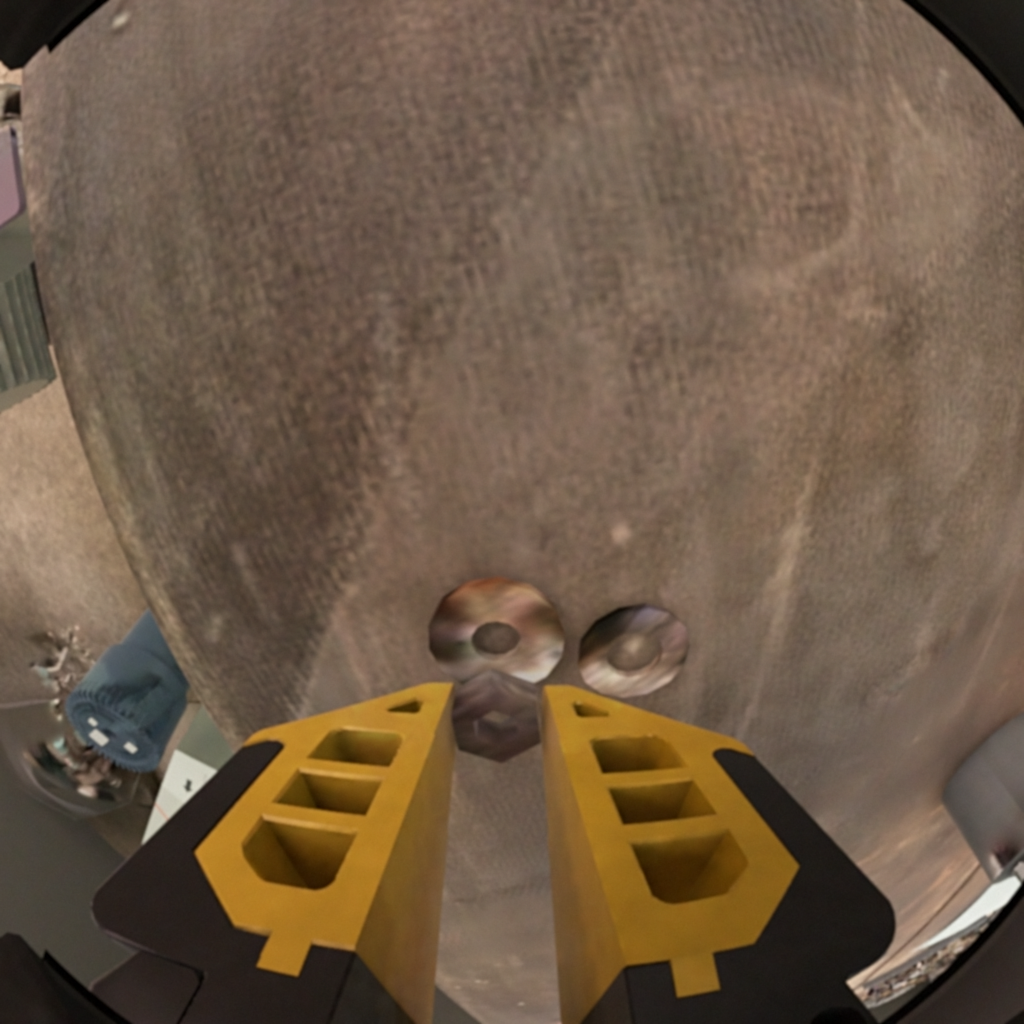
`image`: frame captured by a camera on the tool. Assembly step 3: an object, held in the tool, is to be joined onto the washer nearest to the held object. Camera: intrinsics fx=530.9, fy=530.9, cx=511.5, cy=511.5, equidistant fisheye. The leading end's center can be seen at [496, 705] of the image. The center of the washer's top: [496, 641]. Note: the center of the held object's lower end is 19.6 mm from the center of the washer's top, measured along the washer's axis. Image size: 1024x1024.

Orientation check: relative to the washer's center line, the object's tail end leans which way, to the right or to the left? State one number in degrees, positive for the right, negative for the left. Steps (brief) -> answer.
Leading end at [496, 705]
10 mm back along its center line: [495, 741]
If it were straight, that would be at [497, 744]
The difference has a component of 1.2 px to the left
At about 5.83 px/mm, that's 1.2 / 5.83 = 0.2 mm
Its tail end leans asin(0.2 / 10) = 1° that way, so its leading end points to the right
=> -1
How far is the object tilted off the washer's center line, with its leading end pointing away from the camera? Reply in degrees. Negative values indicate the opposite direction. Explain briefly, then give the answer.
Leading end at [496, 705]
10 mm back along its center line: [495, 741]
If it were straight, that would be at [497, 744]
The difference has a component of 3.3 px nearer to the camera
At about 3.77 px/mm, that's 3.3 / 3.77 = 0.9 mm
Its tail end leans asin(0.9 / 10) = 5° that way, so its leading end points further from the camera
=> 5
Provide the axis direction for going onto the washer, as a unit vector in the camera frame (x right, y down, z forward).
[-0.03, -0.39, 0.92]
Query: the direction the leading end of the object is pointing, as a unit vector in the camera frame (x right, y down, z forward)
[-0.01, -0.31, 0.95]
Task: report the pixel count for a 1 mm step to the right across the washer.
4.6
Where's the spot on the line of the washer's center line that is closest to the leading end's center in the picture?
[496, 704]
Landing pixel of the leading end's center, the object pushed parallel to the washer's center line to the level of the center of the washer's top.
[496, 643]
